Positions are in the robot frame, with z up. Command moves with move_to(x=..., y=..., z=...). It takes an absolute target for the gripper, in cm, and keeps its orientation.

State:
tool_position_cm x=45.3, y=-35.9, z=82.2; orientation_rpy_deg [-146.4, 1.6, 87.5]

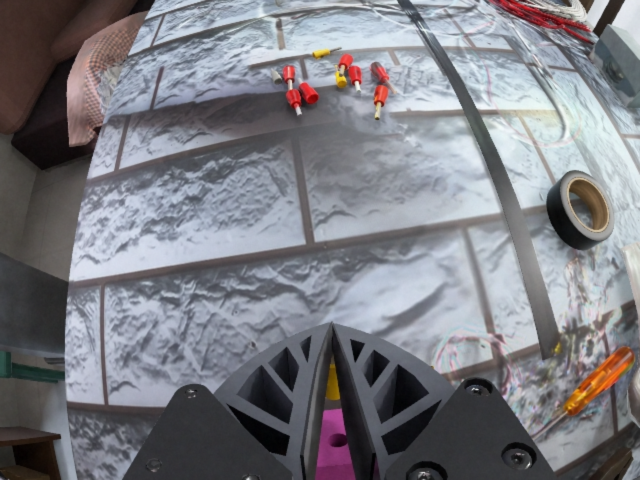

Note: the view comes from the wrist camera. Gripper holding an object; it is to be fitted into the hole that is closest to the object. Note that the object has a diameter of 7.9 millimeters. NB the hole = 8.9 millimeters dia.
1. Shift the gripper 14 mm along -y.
move_to(x=45.3, y=-37.3, z=82.2)
